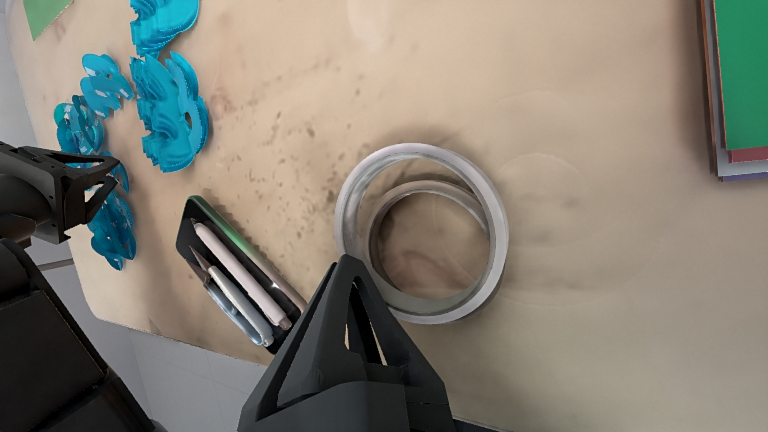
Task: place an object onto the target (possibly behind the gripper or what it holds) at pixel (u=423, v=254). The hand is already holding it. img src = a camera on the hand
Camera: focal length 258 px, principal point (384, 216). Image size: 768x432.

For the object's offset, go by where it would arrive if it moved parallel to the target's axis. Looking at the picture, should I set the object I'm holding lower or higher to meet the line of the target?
lower
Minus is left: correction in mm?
2.2 mm
